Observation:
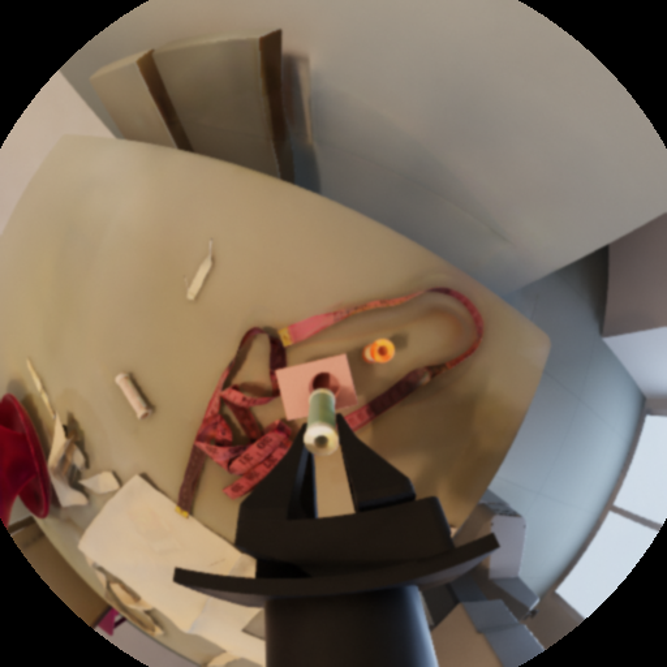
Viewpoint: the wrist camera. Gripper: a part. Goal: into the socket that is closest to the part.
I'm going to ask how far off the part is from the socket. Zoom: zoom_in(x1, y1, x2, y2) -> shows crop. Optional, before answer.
zoom_in(250, 330, 390, 470)
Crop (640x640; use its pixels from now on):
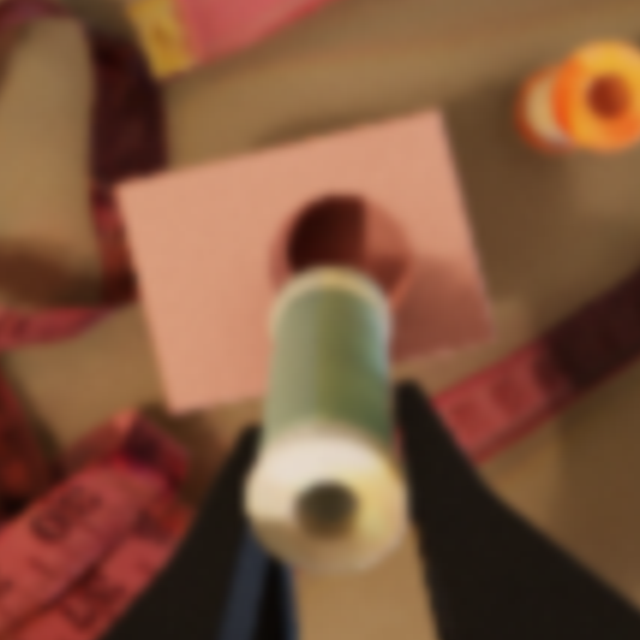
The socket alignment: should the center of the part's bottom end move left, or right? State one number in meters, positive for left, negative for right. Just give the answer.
-0.0009
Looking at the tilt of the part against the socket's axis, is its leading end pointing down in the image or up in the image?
Up
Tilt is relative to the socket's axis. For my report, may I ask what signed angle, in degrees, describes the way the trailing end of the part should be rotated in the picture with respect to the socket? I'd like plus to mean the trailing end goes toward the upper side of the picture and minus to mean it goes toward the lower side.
+15°
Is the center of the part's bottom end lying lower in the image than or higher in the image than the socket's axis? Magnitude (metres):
Lower, 0.0075 m
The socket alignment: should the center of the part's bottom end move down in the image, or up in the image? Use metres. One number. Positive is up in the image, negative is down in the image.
0.0075
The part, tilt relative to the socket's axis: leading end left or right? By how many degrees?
Left, 2°
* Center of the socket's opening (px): (340, 264)
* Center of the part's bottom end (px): (330, 318)
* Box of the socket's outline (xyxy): [269, 193, 411, 334]
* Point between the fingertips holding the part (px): (335, 434)
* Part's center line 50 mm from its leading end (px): (328, 482)
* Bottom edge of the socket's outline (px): (340, 334)
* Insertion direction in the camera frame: [0.01, 0.13, 0.99]
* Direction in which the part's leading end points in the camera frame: [-0.03, -0.14, 0.99]
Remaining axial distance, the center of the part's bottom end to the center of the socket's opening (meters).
Unclear when looking along the axis: about 0.0020 to 0.0220 m. A side view would help.
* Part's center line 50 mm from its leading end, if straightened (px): (307, 372)
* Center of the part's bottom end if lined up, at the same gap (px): (336, 270)
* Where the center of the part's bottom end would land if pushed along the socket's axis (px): (334, 309)
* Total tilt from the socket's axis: 16°
